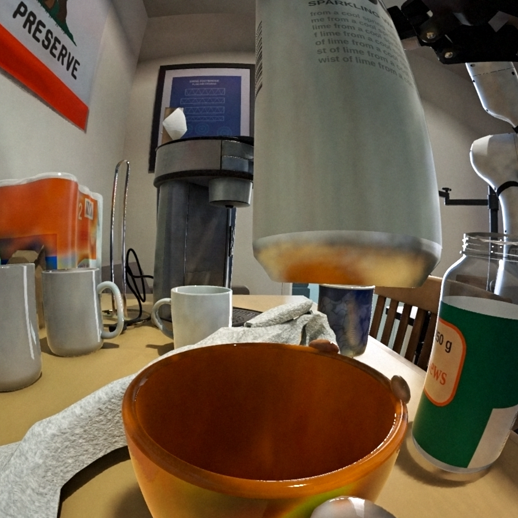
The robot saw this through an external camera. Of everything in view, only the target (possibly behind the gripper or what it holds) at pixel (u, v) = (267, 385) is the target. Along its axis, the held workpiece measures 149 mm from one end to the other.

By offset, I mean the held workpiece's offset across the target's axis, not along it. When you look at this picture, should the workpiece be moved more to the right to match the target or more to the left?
left
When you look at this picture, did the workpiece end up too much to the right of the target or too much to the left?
right
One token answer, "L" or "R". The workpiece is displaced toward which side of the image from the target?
R
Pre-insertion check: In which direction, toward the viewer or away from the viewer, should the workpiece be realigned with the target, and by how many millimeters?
Toward the viewer, 9.2 mm
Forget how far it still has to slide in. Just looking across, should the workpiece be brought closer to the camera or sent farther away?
closer
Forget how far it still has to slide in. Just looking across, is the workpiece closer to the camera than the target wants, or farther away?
farther away
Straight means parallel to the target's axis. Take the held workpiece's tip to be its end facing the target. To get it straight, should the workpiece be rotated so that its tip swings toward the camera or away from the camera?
Away from the camera
